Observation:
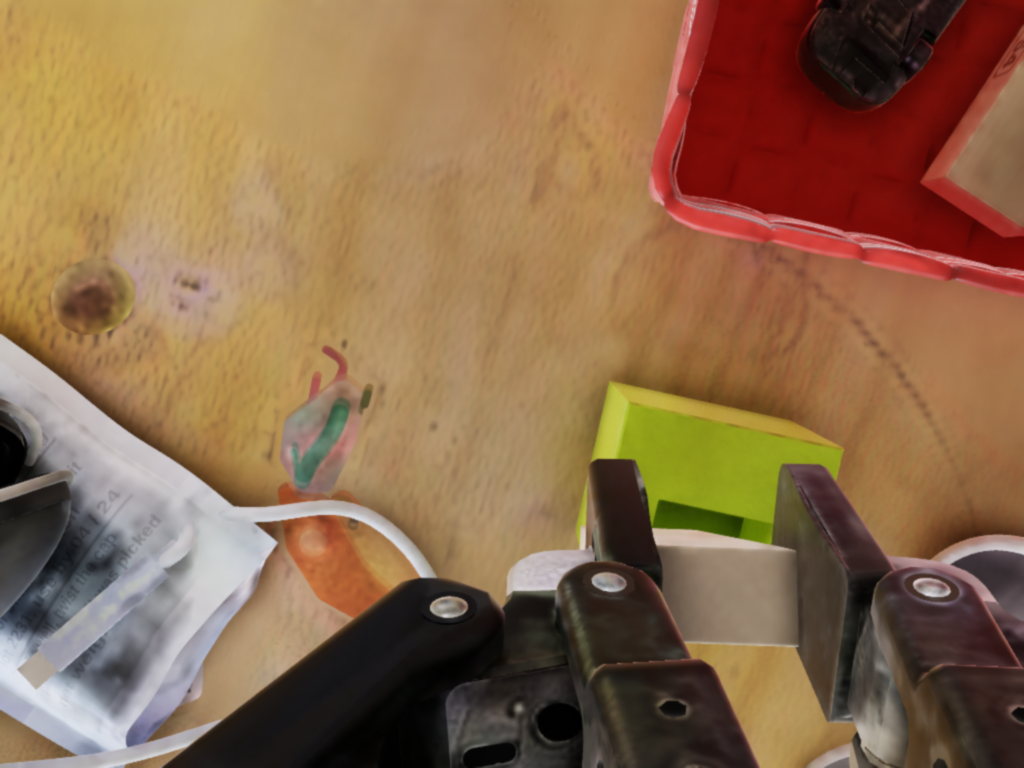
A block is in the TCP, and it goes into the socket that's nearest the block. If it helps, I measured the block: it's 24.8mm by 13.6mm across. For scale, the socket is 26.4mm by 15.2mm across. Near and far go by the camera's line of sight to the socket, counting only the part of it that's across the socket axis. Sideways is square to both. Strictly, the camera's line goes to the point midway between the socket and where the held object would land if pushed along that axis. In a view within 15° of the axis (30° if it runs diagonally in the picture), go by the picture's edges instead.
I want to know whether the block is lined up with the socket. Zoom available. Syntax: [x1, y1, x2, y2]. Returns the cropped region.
[390, 238, 920, 768]
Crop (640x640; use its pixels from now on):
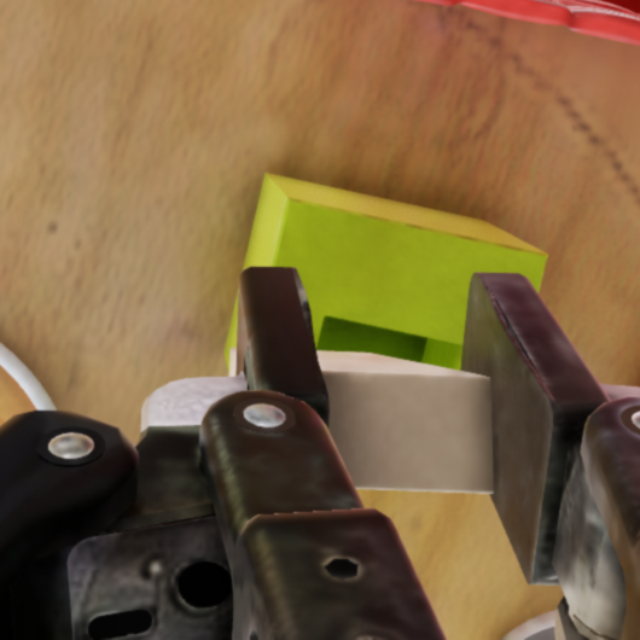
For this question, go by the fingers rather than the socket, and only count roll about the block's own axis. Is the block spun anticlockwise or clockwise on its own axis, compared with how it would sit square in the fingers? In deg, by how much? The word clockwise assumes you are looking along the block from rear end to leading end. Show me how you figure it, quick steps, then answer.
Across its leading end, its midline runs from (298, 428) to (300, 349)
Square in the fingers, that would run from (298, 428) to (299, 349)
So it's rolled about 1° clockwise
So: clockwise, 1°
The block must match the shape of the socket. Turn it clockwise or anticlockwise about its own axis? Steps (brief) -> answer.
Across its leading end, its midline runs from (298, 428) to (300, 349)
Matched to the socket, that would run from (291, 428) to (307, 350)
So it's rolled about 10° anticlockwise
So: clockwise
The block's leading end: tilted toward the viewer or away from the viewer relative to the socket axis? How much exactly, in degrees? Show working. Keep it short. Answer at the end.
Leading end at (299, 389)
50 mm back along its center line: (355, 414)
If it were straight, that would be at (340, 484)
The difference has a component of 51.5 px toward the viewer
At about 7.14 px/mm, that's 51.5 / 7.14 = 7.2 mm
Its rear end leans asin(7.2 / 50) = 8° that way, so its leading end points away from the viewer
So: away, 8°
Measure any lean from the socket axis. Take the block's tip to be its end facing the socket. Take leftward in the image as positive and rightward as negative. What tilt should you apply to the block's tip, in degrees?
-7°
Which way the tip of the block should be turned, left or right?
It should be turned to the right.
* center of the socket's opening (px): (386, 371)
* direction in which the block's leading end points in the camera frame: [-0.04, 0.09, 0.99]
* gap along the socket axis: 5.8 mm
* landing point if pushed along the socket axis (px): (295, 380)
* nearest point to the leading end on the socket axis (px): (392, 379)
